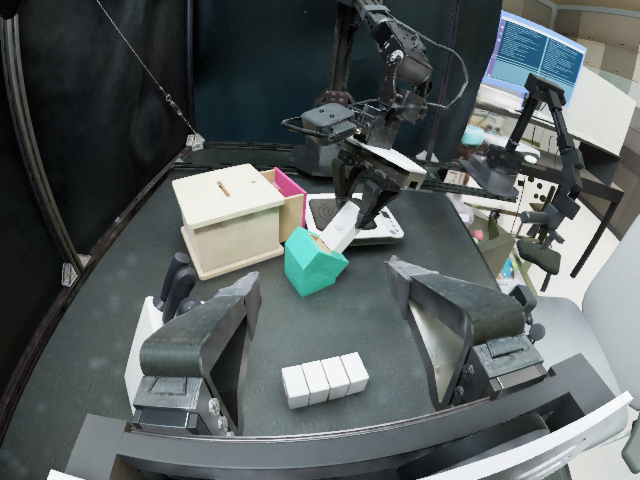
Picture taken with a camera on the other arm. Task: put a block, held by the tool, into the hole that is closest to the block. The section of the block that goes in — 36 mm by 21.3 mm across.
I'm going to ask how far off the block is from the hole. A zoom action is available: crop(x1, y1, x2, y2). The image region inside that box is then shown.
crop(310, 180, 410, 280)
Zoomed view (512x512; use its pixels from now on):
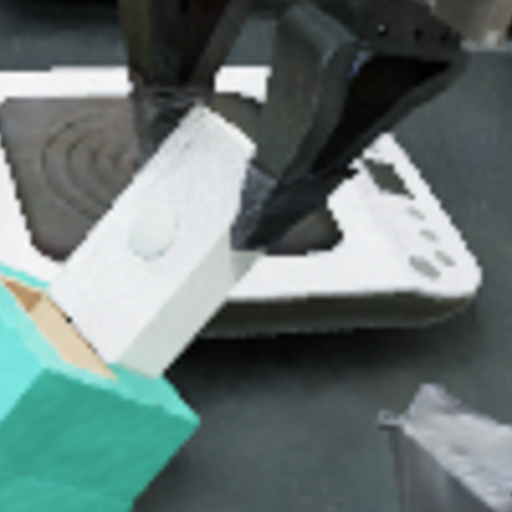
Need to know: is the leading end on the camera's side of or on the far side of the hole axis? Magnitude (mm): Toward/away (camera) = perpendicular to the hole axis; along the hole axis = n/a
Hard to tell from this view: probably between 0.0 mm and 23.0 mm to the far side. I'd look again from closer, or from another side.
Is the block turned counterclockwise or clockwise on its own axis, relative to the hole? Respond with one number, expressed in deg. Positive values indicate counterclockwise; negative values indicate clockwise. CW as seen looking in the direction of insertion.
-1
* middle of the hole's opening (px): (54, 325)
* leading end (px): (98, 336)
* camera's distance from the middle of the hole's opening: 43.0 cm
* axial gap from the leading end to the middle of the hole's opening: 1.5 mm
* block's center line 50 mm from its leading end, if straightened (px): (207, 203)
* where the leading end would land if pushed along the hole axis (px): (95, 340)
